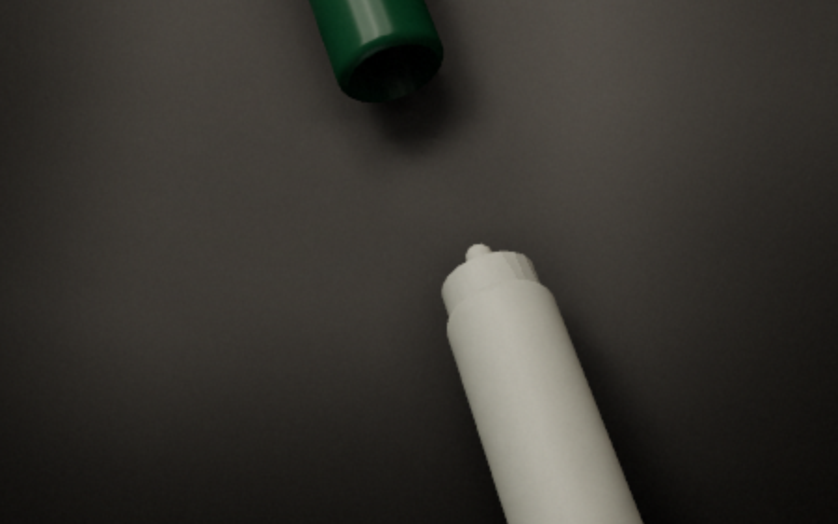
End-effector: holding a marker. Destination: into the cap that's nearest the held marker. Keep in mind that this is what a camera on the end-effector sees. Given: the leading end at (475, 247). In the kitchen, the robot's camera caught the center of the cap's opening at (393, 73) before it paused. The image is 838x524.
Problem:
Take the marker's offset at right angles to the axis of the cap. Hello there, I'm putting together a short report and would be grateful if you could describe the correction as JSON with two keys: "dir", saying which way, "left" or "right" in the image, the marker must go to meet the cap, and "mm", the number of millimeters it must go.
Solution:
{"dir": "left", "mm": 2.4}
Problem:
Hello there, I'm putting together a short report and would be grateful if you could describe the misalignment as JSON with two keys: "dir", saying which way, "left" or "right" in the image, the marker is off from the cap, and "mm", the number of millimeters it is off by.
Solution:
{"dir": "right", "mm": 2.4}
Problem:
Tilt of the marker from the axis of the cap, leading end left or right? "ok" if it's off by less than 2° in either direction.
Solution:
ok
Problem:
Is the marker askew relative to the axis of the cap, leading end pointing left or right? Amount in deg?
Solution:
1.2° right
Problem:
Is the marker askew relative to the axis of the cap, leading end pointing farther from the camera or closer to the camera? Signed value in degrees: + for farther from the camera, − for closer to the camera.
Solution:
11.8
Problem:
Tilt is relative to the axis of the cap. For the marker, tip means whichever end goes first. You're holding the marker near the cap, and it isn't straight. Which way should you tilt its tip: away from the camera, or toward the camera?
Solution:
toward
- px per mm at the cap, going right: 5.9
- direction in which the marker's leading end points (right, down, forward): [-0.26, -0.76, 0.60]
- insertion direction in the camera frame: [-0.32, -0.85, 0.42]
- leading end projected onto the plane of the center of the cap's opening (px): (406, 67)
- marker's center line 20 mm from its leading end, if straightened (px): (519, 362)
